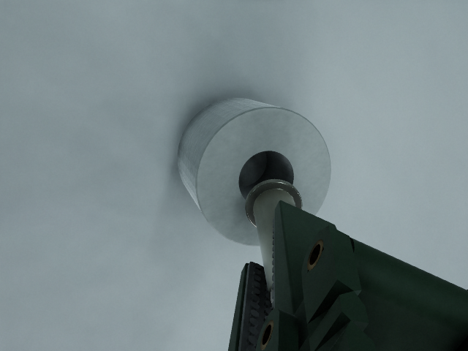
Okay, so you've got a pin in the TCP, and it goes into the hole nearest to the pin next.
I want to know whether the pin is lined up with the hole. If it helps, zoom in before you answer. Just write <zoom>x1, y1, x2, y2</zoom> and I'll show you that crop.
<zoom>190, 130, 340, 280</zoom>
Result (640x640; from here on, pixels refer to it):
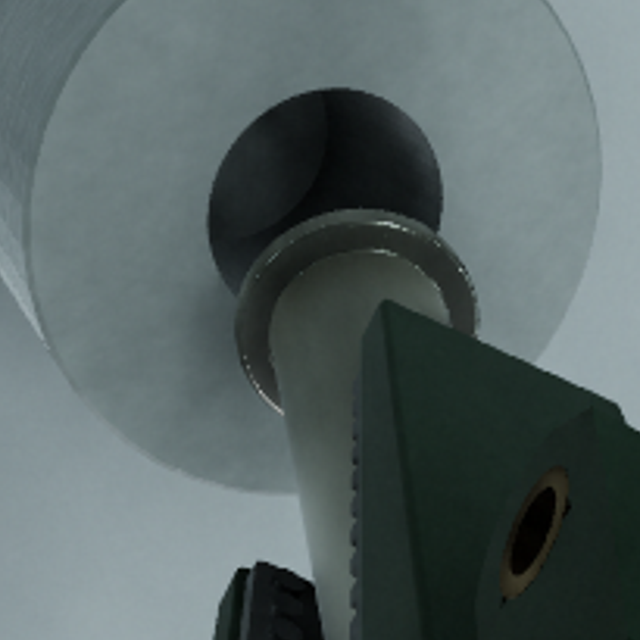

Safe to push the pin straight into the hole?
No. Tilt the pin's back end 14° right and 8° up in the image, pivoting on its leading end. Shift the pin 1.0 mm right and 9.0 mm up in the image. Then slide it straight in.
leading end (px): [354, 317]
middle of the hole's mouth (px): [327, 211]
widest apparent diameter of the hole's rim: 251 px
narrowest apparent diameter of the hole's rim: 225 px
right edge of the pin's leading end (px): [473, 319]
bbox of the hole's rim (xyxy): [208, 88, 442, 330]
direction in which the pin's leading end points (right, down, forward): [-0.04, -0.39, 0.92]
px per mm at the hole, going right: 8.1
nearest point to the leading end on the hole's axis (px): [364, 238]
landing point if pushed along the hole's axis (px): [317, 286]
